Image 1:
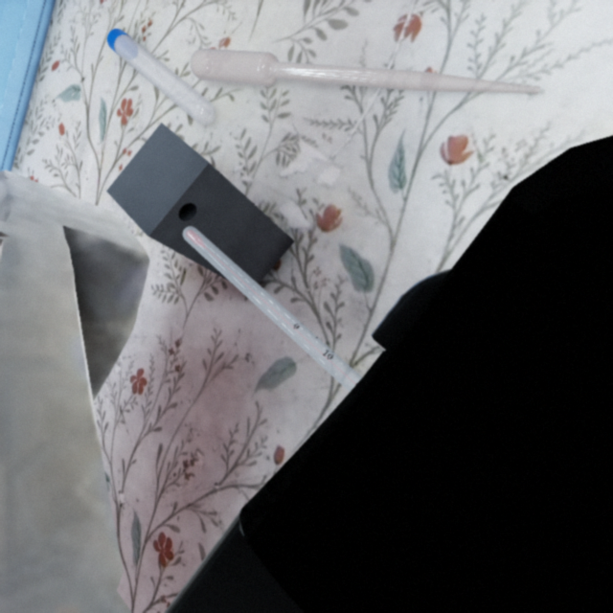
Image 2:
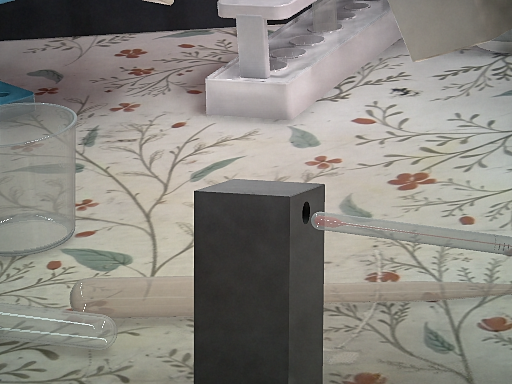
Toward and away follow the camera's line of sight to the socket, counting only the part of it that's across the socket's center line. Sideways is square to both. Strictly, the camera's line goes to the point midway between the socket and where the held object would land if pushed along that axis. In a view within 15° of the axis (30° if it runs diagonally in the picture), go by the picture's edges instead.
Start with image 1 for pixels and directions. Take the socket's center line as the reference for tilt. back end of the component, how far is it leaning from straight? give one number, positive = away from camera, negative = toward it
+4°

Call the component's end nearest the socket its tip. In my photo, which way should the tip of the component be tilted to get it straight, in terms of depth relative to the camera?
Away from the camera

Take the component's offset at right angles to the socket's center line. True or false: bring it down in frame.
False
